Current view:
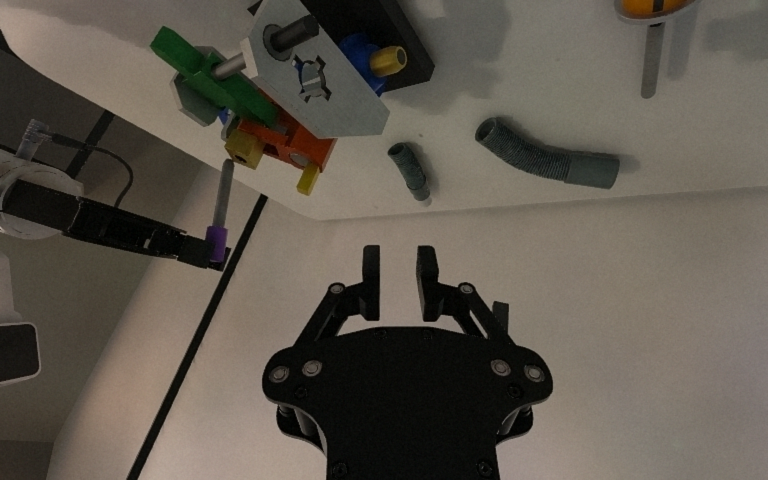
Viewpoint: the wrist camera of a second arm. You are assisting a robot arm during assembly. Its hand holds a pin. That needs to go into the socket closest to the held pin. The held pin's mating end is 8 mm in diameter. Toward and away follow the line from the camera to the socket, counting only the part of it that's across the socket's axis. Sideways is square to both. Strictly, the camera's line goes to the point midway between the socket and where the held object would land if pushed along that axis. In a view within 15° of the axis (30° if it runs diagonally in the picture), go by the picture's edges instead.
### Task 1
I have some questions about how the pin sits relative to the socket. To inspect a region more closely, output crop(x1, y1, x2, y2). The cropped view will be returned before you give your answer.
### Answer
crop(170, 130, 270, 230)
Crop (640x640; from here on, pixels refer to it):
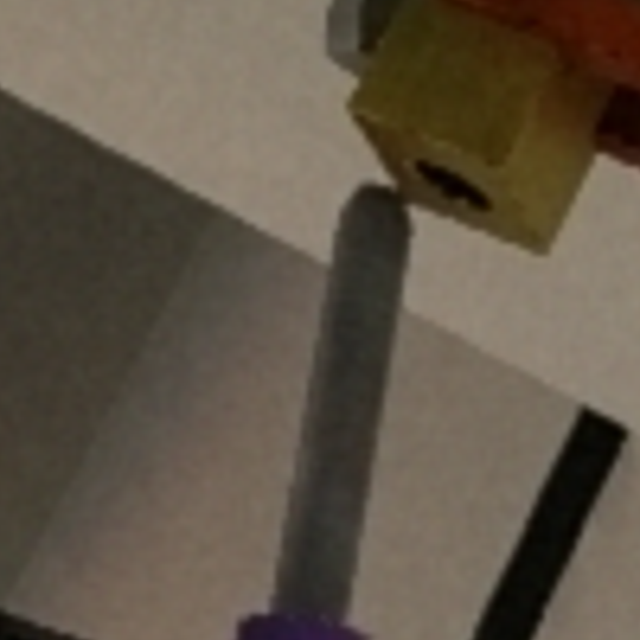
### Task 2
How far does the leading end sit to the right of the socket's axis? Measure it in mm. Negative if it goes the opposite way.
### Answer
-6
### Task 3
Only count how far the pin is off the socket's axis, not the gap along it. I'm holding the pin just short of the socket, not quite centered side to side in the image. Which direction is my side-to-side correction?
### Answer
Rightward.
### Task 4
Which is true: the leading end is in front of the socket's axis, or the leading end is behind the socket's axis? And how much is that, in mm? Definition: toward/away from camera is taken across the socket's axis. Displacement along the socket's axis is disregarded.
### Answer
Hard to tell from this view: probably between 1 mm in front and 10 mm behind. I'd look again from closer, or from another side.
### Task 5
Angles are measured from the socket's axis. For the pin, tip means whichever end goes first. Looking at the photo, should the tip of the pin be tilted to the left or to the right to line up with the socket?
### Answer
To the right.
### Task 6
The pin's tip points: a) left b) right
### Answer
a
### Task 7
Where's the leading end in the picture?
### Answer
(382, 189)
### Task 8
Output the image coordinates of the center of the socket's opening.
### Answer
(449, 185)
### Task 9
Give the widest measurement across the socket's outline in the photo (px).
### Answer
85 px
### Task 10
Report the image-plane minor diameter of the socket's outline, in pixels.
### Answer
24 px
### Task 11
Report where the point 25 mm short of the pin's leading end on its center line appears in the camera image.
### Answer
(346, 395)
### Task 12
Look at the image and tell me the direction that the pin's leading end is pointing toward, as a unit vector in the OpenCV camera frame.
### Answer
[0.08, -0.98, 0.18]
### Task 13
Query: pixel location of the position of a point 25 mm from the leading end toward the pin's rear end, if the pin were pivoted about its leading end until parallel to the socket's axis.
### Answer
(285, 377)
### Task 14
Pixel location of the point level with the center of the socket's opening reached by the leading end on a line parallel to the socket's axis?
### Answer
(389, 174)
